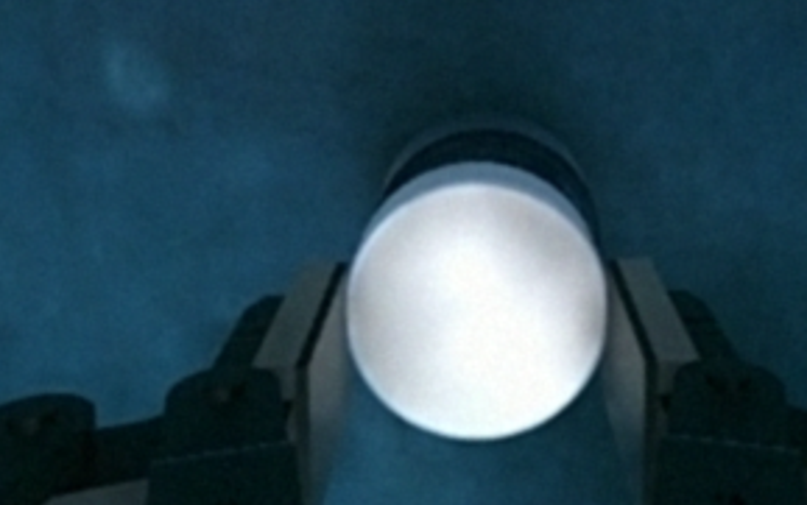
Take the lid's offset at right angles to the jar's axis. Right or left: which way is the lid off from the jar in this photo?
It's off to the left.
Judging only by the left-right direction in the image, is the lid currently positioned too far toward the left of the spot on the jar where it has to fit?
Yes
